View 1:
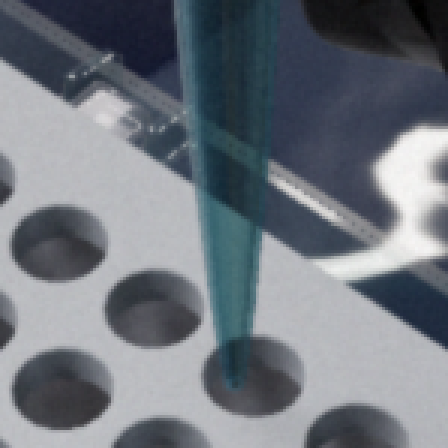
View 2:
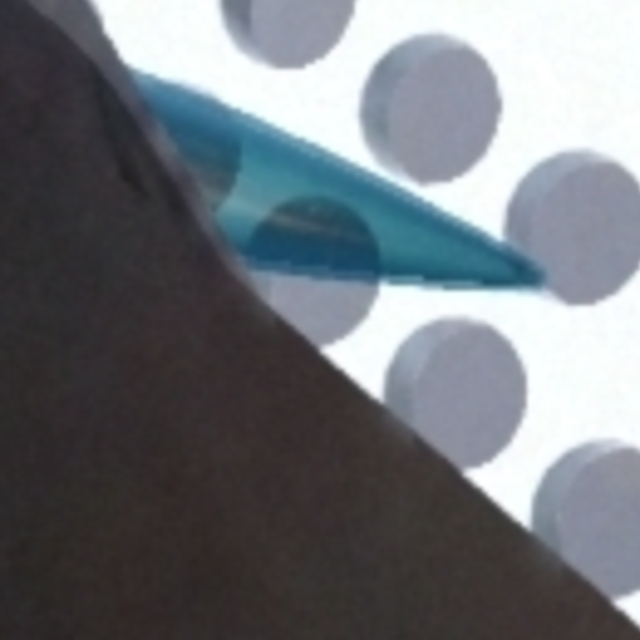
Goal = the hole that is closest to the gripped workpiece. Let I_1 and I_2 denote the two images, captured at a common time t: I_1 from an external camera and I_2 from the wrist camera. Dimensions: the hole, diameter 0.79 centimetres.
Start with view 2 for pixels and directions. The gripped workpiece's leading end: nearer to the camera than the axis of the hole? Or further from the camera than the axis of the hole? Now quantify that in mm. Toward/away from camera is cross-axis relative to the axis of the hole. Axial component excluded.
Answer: 0 mm

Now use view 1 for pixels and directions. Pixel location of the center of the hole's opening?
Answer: (255,375)

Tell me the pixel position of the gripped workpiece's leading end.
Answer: (234,384)

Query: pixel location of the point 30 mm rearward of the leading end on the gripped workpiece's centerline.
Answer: (229,104)

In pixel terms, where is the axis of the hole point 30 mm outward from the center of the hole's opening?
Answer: (250,98)

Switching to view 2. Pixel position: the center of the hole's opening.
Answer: (577,228)

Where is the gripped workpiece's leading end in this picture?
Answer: (534,278)

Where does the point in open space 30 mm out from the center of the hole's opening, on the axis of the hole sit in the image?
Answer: (335,145)

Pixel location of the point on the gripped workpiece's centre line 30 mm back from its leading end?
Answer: (285,205)

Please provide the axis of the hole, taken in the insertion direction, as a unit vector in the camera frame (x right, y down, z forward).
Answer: [0.37, 0.14, 0.92]

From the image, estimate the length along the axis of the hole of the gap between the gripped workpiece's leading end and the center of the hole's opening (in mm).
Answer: 2 mm

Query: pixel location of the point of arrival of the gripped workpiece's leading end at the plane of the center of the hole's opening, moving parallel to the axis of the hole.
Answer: (550,283)

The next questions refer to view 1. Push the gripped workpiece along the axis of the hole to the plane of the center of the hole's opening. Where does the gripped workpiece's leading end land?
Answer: (235,403)
